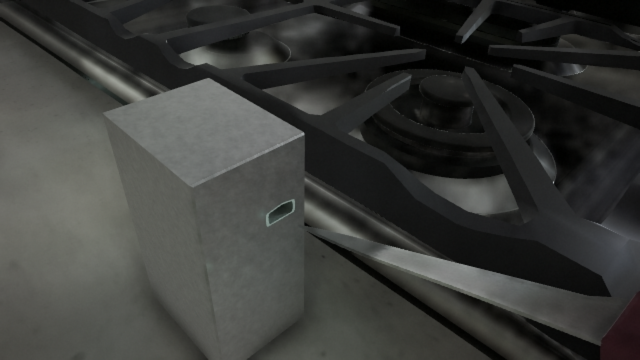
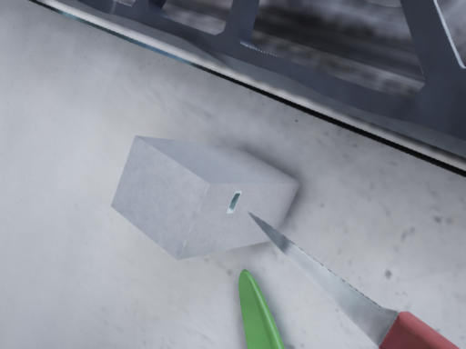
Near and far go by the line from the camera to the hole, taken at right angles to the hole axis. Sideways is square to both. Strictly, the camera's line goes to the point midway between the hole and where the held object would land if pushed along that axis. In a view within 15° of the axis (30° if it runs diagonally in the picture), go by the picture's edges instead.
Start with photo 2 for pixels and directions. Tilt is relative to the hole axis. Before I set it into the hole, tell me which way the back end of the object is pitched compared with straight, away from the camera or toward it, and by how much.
Toward the camera by 20°
